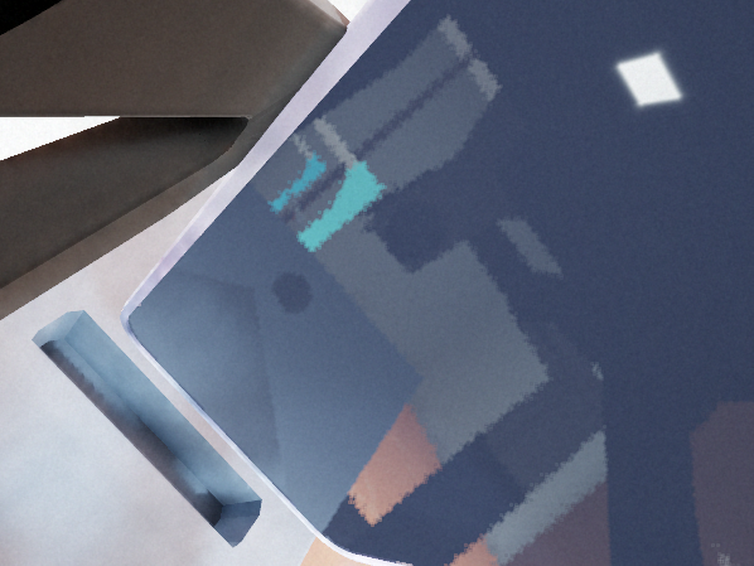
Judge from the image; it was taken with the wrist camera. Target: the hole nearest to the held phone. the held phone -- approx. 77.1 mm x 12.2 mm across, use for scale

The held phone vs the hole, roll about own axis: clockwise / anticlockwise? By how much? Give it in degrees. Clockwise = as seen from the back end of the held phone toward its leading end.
1° anticlockwise
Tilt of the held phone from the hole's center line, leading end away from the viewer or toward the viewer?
away
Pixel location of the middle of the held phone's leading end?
(244, 425)
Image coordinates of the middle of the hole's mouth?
(157, 427)
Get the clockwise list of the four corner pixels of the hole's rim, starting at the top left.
(28, 336), (79, 304), (266, 504), (235, 550)
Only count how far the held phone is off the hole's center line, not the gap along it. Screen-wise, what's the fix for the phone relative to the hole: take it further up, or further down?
Take it further up on the screen.
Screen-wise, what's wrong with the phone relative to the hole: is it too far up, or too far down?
It's too far down on the screen.
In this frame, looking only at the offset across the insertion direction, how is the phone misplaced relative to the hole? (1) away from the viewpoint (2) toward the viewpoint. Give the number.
1
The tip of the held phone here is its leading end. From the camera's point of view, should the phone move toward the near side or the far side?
Toward the near side.
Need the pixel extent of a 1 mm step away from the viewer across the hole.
3.8
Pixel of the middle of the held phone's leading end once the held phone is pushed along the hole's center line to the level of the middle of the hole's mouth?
(188, 446)
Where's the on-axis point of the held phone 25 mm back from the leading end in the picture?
(295, 416)
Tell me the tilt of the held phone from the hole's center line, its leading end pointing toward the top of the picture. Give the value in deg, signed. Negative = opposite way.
+4
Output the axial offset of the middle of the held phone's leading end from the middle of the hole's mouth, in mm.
33.6
